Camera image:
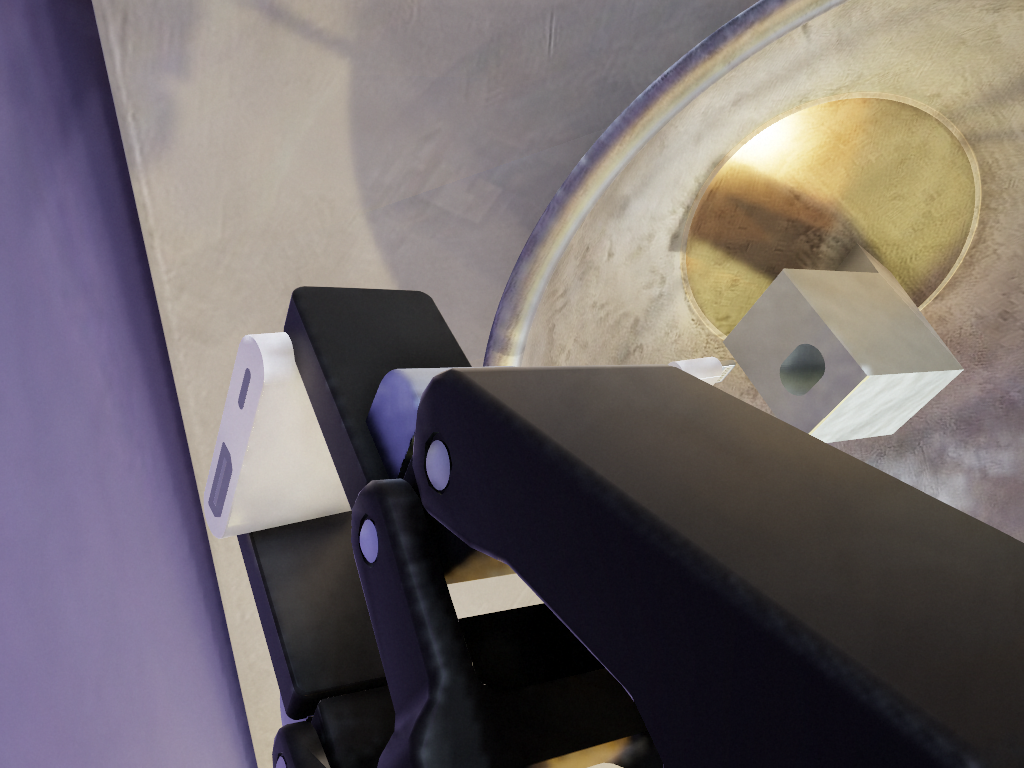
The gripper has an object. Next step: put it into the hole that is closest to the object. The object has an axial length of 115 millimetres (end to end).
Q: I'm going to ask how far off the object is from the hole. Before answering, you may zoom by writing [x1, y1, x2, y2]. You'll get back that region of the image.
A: [660, 270, 860, 470]
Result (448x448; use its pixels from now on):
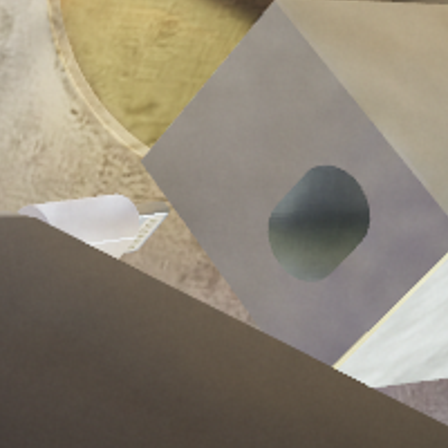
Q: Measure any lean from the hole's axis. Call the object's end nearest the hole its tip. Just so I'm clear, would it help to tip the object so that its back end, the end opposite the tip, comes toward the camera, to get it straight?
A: No
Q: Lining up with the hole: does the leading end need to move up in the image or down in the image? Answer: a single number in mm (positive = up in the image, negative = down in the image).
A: -0.7
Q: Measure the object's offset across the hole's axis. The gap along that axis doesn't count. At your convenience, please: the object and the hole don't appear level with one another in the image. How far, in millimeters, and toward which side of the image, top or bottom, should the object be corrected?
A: Toward the bottom, 0.7 mm
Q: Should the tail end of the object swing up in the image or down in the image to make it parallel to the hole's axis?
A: Up
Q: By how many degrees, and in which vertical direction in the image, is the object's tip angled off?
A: 4° up
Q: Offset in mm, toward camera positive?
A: -3.5 mm
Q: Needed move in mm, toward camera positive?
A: 3.5 mm
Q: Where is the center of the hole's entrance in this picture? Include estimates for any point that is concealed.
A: [317, 223]
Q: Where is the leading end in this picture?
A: [152, 226]
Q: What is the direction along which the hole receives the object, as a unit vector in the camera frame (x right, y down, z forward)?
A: [0.81, -0.04, 0.59]
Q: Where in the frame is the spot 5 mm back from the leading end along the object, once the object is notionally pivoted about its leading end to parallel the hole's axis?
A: [118, 227]
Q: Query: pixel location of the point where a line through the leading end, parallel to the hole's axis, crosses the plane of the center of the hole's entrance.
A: [289, 218]
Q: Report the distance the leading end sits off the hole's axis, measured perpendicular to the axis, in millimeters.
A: 3.6 mm
